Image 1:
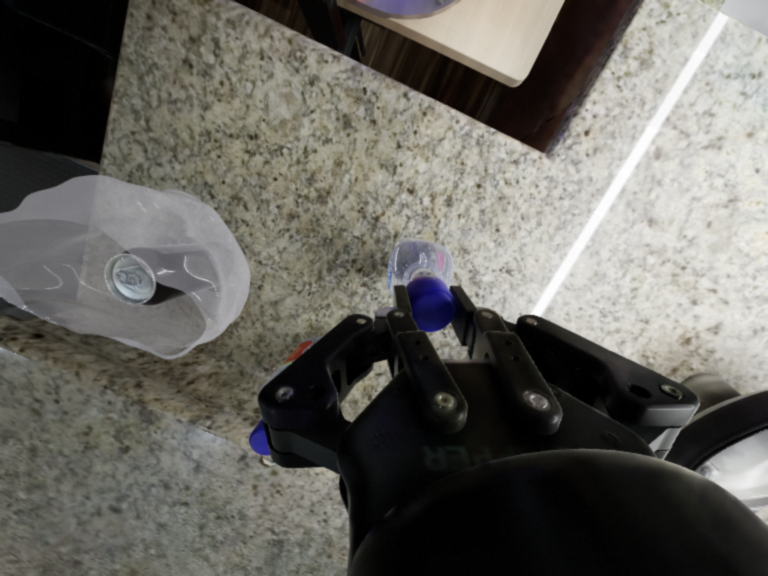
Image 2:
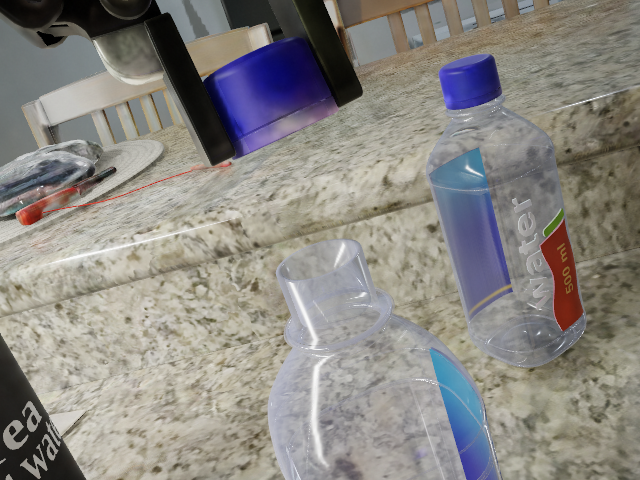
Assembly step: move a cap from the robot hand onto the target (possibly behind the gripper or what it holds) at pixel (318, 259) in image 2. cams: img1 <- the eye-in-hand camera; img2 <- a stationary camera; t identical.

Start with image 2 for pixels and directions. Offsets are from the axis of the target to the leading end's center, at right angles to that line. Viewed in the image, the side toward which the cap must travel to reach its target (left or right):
Left
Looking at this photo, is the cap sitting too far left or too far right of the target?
It's sitting too far right.
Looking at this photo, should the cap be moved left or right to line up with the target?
It should be moved left.
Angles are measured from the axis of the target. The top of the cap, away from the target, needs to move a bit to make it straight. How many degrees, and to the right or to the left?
6° to the right
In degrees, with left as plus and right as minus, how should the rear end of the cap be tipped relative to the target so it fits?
-6°
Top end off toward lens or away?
away
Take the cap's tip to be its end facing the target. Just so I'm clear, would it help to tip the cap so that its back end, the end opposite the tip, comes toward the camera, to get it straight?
Yes
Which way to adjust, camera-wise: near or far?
Near.
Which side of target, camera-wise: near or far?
Far.
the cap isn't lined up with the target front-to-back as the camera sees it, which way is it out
back, away from the camera
